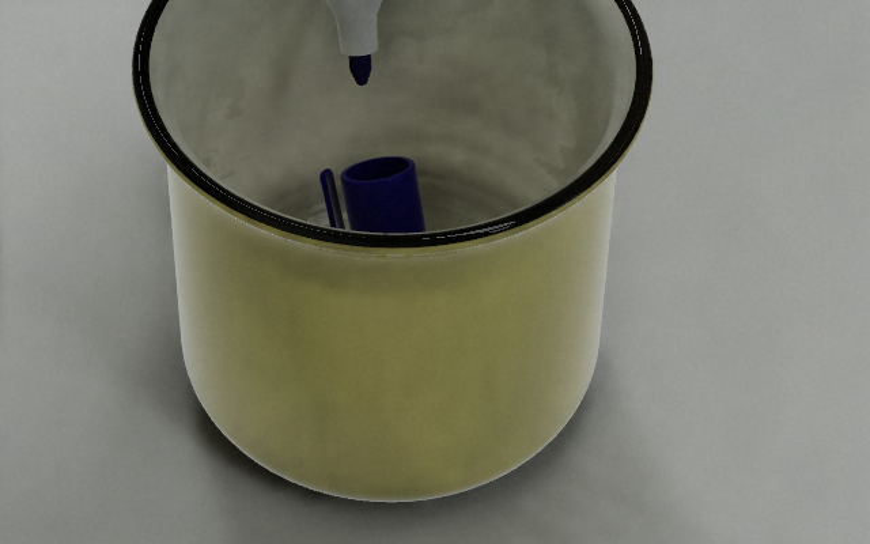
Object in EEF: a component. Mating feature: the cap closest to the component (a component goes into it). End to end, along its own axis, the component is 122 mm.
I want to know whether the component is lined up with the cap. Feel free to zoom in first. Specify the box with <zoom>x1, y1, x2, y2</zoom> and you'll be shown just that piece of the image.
<zoom>260, 0, 550, 290</zoom>
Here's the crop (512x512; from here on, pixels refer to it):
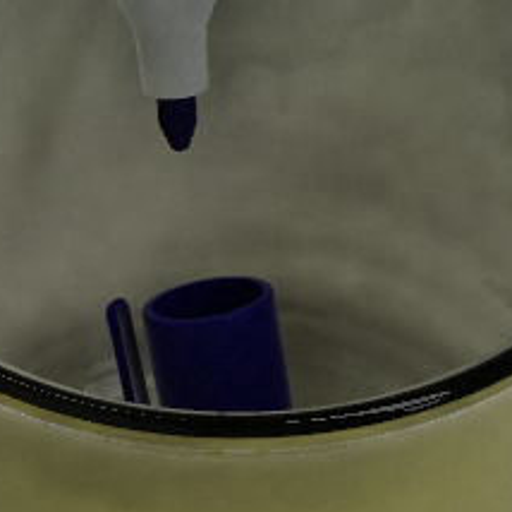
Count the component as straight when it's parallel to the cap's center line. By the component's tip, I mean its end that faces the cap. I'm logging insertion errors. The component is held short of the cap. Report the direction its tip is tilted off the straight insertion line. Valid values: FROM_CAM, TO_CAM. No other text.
FROM_CAM
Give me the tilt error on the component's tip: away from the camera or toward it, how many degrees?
Away from the camera, 4°
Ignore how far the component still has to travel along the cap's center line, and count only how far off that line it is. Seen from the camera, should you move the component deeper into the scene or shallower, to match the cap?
Deeper
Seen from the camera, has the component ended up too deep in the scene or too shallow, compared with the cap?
Too shallow
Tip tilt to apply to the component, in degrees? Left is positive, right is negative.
-5°
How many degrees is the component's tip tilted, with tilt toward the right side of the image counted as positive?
-5°
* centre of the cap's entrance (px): (207, 298)
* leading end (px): (180, 151)
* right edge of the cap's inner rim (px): (263, 288)
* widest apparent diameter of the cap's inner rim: 114 px
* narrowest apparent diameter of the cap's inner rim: 35 px
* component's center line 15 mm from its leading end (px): (169, 24)
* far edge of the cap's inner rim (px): (204, 281)
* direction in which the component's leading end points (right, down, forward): [0.06, 0.91, 0.42]
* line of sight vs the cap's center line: 72°
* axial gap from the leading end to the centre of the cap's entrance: 19.4 mm
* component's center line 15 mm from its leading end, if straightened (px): (157, 23)
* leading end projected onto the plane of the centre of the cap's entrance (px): (209, 313)
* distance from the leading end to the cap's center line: 5.2 mm
